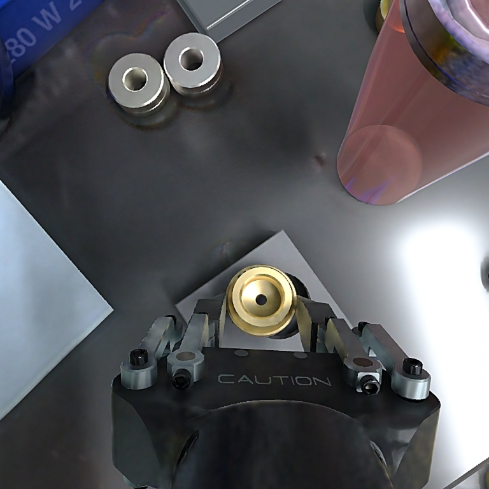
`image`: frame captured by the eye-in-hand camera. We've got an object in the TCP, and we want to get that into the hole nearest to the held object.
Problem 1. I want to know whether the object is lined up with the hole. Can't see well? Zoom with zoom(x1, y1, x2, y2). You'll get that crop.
zoom(170, 220, 330, 380)
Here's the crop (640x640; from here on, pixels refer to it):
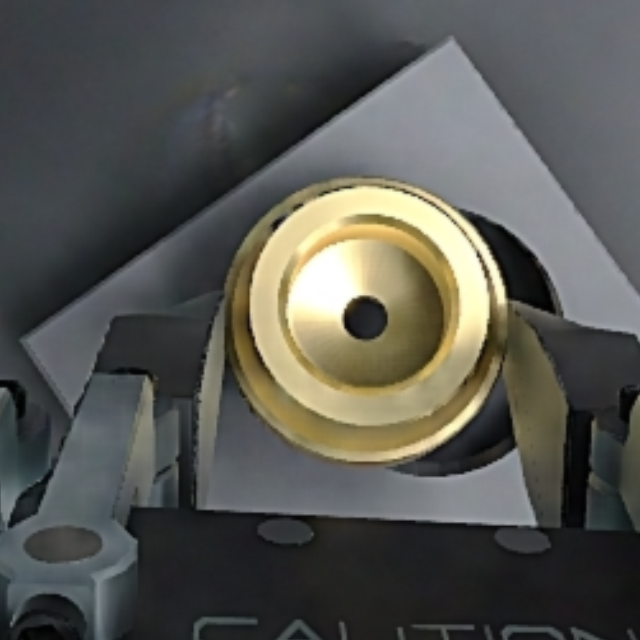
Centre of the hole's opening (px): (430, 340)
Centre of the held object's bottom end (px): (361, 330)
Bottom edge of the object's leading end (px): (362, 469)
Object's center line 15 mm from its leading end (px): (365, 316)
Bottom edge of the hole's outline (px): (431, 477)
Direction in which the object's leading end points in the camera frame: [0.00, 0.27, 0.96]
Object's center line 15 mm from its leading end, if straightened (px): (357, 337)
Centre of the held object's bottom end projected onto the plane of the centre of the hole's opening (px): (363, 326)

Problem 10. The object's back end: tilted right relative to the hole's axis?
Yes

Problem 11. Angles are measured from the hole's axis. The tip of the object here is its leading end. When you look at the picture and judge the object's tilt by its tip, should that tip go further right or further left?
The tip should go further right.

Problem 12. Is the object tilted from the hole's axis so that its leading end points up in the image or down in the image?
Down

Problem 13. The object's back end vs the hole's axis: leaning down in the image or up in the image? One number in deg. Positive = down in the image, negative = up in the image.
-10.9

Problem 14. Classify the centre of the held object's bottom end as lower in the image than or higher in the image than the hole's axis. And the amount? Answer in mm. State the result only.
2 mm higher

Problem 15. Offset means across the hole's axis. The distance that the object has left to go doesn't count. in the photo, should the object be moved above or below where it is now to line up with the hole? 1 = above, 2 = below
2
